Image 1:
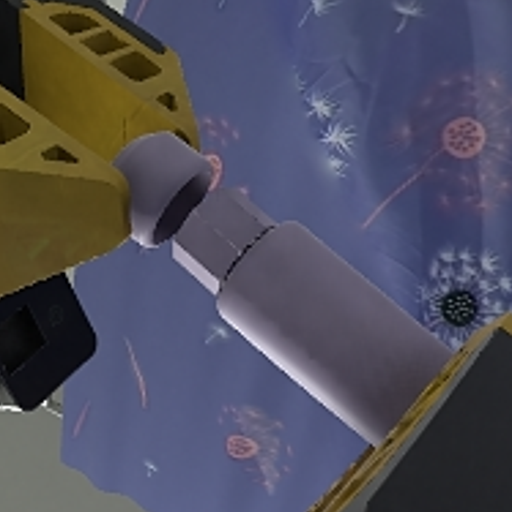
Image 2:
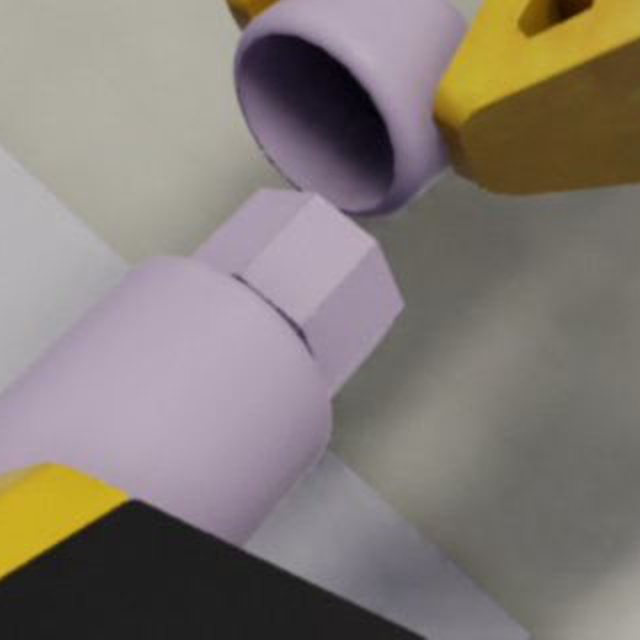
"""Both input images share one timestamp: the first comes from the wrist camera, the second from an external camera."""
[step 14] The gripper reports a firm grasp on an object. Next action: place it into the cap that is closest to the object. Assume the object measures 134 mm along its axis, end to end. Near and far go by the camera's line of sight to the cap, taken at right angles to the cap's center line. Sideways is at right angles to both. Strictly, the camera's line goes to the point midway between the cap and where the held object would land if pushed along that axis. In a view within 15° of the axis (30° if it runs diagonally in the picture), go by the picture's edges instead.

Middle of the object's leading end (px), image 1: (203, 222)
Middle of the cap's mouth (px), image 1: (182, 207)
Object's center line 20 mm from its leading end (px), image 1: (284, 292)
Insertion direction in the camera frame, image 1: [-0.80, -0.60, -0.03]
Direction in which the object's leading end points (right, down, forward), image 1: [-0.77, -0.64, 0.06]
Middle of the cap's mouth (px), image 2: (314, 123)
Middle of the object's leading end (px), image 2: (320, 265)
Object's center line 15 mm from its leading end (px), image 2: (215, 376)
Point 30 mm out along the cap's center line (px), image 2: (68, 312)
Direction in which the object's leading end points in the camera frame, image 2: [0.61, -0.51, 0.61]
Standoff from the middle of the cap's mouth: 7.9 mm
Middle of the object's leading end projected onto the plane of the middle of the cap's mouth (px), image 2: (378, 216)
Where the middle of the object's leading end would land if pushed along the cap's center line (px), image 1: (171, 197)
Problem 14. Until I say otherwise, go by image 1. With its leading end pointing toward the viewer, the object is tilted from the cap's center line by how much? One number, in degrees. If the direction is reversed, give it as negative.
-5
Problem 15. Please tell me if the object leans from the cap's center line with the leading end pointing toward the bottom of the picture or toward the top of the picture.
Up
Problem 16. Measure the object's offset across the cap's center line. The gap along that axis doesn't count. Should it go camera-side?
No.
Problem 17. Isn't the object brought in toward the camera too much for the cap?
Yes
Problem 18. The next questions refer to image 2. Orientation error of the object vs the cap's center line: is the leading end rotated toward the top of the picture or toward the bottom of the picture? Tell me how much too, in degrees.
Up, 5°
